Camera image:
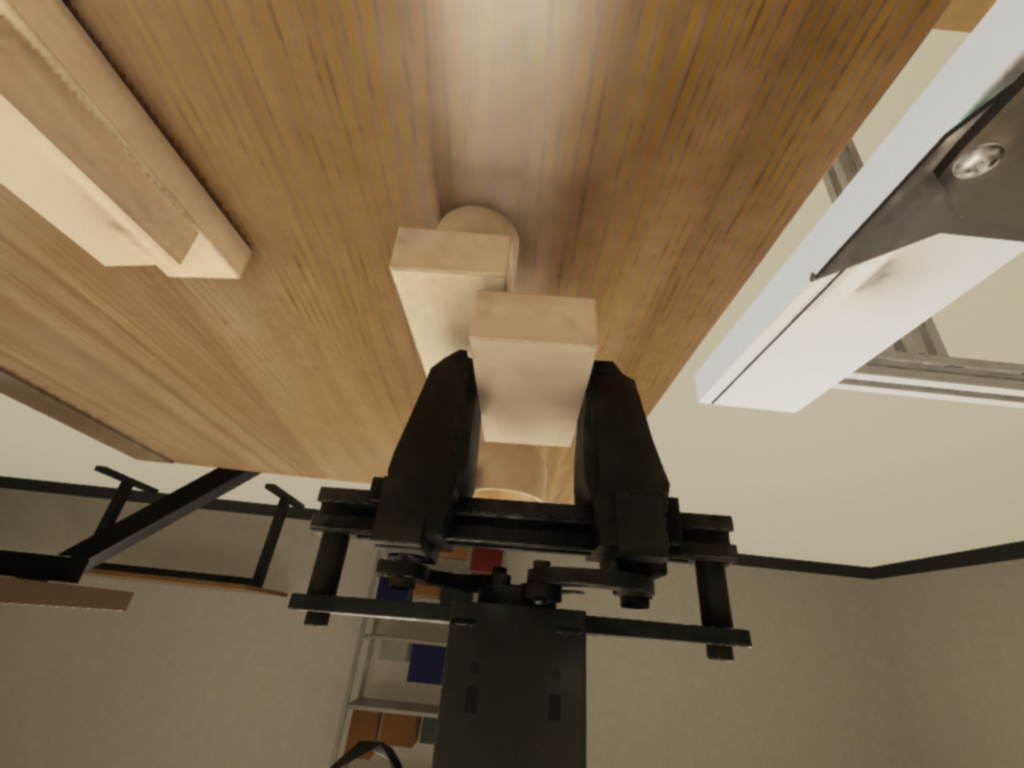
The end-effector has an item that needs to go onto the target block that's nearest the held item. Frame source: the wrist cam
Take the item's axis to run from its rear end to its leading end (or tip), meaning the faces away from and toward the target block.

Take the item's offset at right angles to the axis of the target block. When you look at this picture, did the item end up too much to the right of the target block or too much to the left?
right

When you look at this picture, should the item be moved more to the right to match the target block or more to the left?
left
